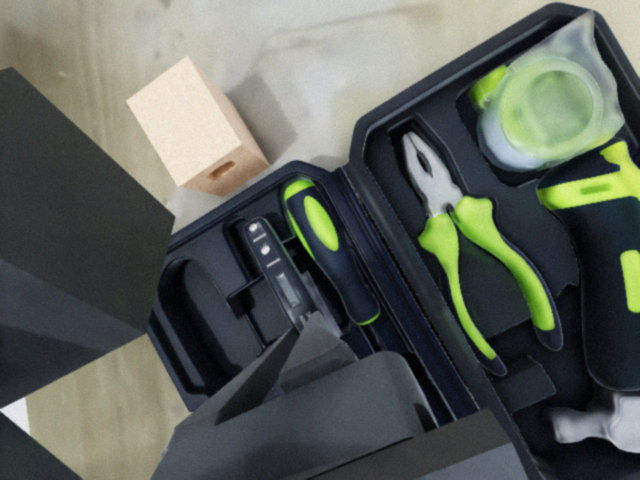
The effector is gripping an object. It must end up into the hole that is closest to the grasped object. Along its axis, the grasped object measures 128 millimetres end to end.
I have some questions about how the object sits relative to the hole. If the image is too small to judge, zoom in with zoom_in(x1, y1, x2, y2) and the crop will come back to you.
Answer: zoom_in(150, 130, 370, 350)
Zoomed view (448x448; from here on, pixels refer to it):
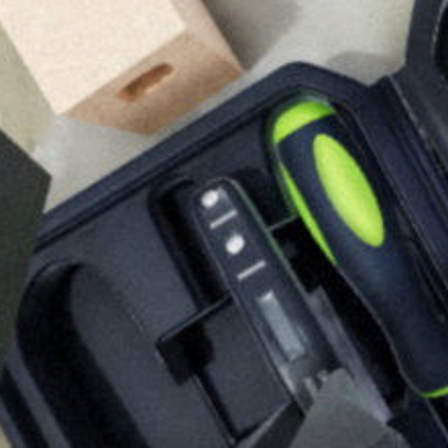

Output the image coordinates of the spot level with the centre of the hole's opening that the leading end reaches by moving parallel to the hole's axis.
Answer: (149,87)

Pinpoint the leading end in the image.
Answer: (209,185)

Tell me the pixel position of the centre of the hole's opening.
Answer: (146,83)

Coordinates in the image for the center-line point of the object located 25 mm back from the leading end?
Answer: (251,260)

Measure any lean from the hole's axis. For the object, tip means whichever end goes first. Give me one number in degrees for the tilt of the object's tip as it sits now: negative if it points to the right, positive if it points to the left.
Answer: -2°

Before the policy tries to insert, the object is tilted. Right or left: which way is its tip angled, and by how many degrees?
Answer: Right, 2 degrees

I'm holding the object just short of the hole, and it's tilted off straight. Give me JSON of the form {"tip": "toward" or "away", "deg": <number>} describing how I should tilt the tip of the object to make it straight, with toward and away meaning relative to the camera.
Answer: {"tip": "toward", "deg": 8}

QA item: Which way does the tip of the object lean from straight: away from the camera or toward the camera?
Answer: The tip leans 8° away from the camera.

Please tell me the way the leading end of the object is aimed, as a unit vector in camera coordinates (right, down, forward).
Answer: [-0.50, -0.85, 0.16]

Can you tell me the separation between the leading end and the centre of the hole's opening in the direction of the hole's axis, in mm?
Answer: 32.9

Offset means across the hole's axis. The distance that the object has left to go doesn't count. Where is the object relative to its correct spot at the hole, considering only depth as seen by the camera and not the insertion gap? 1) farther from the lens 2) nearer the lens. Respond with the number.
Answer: 1

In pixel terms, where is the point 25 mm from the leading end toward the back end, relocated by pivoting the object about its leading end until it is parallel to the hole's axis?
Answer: (254,260)
